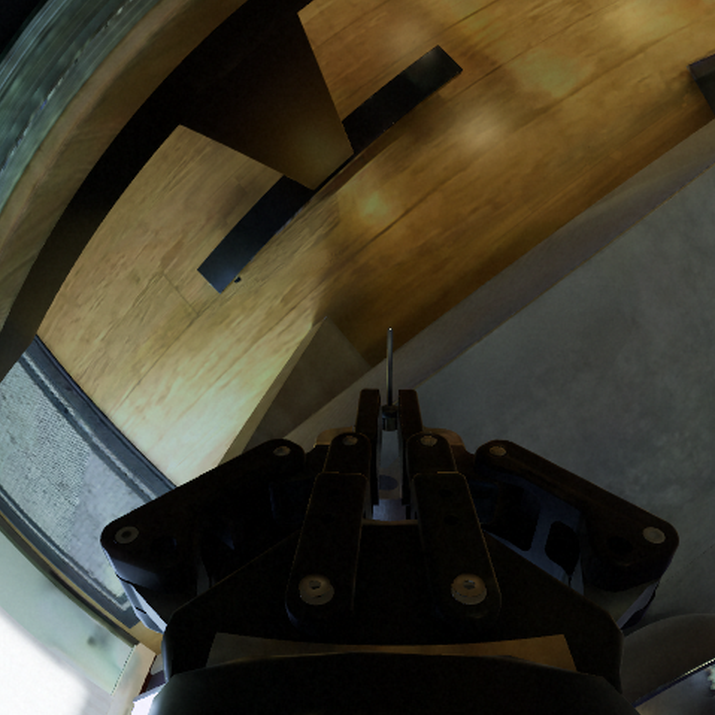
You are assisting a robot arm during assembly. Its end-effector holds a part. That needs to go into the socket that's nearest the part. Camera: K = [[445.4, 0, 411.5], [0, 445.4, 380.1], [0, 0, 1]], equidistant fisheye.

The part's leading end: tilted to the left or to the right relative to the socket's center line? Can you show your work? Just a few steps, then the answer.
Leading end at (389, 427)
30 mm back along its center line: (390, 350)
If it were straight, that would be at (399, 350)
The difference has a component of 9.7 px to the left
At about 2.84 px/mm, that's 9.7 / 2.84 = 3.4 mm
Its back end leans asin(3.4 / 30) = 7° that way, so its leading end points to the right
Answer: Right

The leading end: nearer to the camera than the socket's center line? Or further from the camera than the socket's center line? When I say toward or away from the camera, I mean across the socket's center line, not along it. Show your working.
Leading end at (389, 427), socket at (384, 482)
Gap along the axis ≈ 22.5 mm
Pushed straight in, it lands at (382, 478)
Its miss has a component of 4.1 px further from the camera
Scale that way ≈ 1.33 px/mm
Offset = 4.1 / 1.33 = 3.1 mm
Answer: Further

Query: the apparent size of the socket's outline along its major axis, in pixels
28 px

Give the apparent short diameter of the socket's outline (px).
15 px

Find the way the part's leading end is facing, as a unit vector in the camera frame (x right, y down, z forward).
[-0.03, 0.94, 0.35]

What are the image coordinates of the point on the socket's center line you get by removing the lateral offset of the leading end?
(391, 431)
